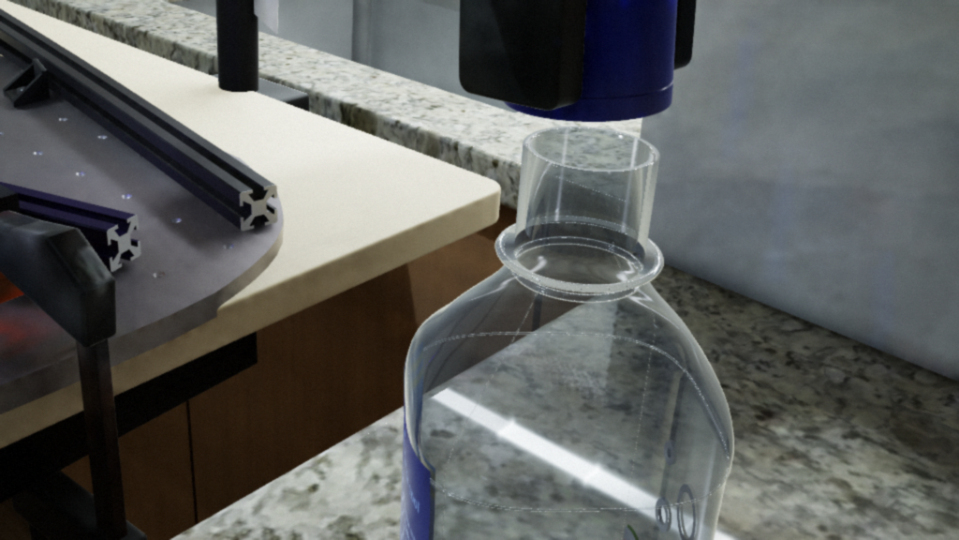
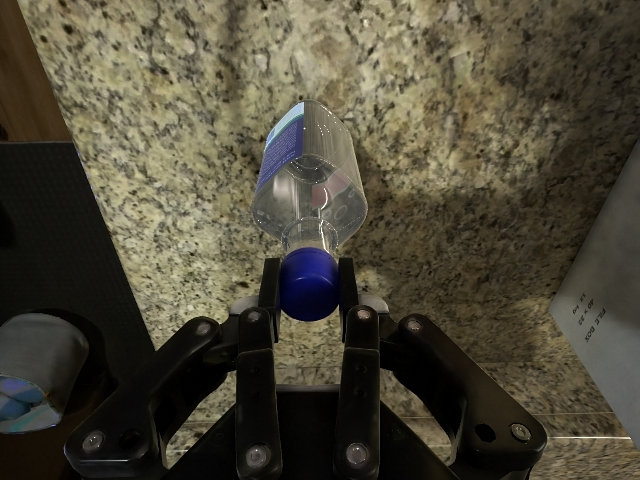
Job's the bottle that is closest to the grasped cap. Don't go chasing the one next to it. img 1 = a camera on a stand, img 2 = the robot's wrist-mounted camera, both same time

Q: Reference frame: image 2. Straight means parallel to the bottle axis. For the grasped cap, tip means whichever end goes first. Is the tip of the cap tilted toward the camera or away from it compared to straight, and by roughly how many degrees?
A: Away from the camera, 5°

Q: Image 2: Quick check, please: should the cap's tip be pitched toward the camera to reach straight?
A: Yes

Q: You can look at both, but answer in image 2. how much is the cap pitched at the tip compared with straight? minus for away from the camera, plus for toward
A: -5°

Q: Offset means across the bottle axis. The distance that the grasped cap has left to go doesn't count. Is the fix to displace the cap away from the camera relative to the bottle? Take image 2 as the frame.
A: Yes

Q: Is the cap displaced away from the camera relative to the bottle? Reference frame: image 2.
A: No

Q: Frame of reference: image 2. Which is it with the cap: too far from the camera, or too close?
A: Too close to the camera, 2 mm.
